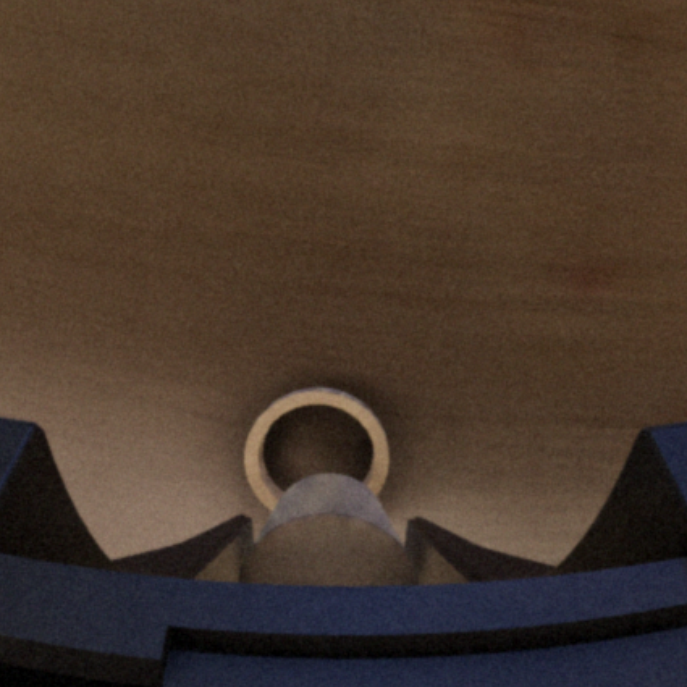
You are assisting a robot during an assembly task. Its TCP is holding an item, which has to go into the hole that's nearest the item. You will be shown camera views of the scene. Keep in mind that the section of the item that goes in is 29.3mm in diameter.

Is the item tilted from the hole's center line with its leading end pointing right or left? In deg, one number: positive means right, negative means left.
-1
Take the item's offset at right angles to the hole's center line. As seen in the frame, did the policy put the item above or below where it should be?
Below
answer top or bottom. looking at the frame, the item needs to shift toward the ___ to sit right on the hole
top
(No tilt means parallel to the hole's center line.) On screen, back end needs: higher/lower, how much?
Lower, 5°
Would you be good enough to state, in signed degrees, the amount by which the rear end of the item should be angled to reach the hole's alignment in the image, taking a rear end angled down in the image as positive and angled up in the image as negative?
+5°
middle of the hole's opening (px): (316, 459)
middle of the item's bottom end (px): (328, 525)
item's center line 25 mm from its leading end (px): (328, 540)
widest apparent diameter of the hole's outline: 117 px
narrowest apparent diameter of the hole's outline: 108 px
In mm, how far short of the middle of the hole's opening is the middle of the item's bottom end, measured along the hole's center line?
Hard to tell from nearly end-on: probably 14 to 40 mm. A look from the side would settle it.
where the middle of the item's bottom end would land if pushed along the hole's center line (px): (329, 511)
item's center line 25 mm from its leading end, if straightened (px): (327, 548)
